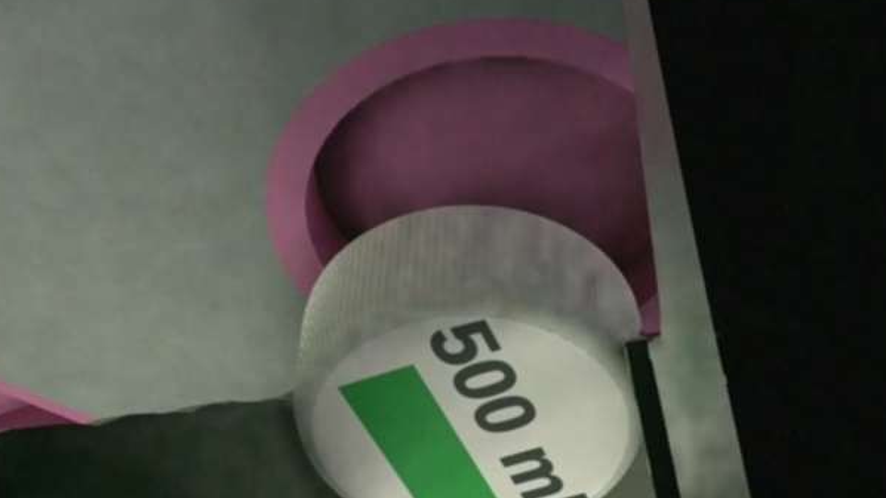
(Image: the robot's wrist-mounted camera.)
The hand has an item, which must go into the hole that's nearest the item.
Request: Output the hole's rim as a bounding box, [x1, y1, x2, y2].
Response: [305, 56, 696, 351]
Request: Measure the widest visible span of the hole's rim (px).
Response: 392
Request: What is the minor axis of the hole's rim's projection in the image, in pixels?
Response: 294
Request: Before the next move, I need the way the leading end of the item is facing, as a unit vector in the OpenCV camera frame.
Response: [0.01, -0.63, 0.78]
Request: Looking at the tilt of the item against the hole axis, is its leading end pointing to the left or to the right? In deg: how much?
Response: 0°
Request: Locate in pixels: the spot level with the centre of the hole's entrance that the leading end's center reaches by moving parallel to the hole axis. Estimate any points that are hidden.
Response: (472, 291)
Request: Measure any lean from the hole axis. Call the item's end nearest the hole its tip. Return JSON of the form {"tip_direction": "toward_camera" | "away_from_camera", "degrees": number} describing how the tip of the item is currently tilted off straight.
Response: {"tip_direction": "away_from_camera", "degrees": 5}
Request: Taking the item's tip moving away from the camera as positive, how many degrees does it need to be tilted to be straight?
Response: -5°
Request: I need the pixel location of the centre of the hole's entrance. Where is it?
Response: (500, 220)
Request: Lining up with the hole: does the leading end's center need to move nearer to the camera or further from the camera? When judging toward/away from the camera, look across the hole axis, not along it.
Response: nearer
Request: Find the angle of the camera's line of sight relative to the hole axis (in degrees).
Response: 41
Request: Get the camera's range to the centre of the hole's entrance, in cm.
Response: 11.6 cm
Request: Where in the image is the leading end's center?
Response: (472, 341)
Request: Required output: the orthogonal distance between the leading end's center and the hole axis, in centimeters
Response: 1.00
